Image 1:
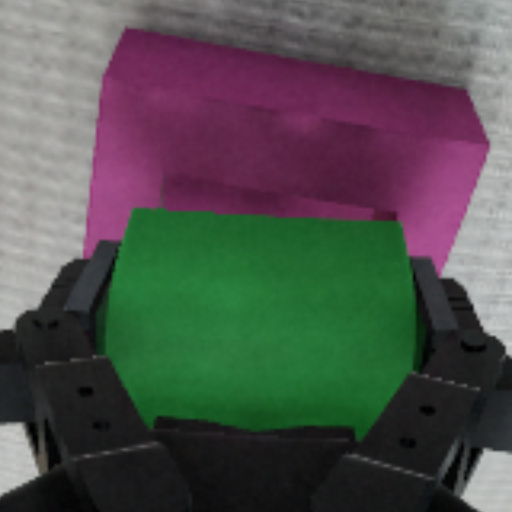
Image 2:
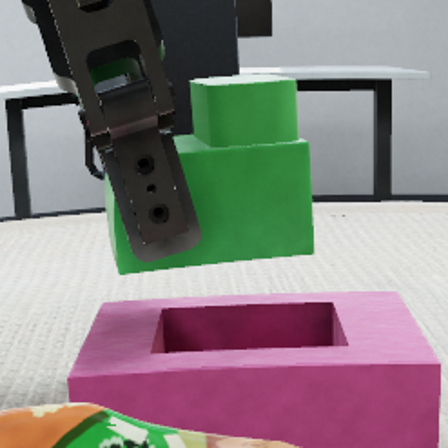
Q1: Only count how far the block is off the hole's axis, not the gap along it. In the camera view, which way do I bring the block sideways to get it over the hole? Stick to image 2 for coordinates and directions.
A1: To the right
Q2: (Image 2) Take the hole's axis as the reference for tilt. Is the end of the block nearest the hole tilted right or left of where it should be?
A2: right
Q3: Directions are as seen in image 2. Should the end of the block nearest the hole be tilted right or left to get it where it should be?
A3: left
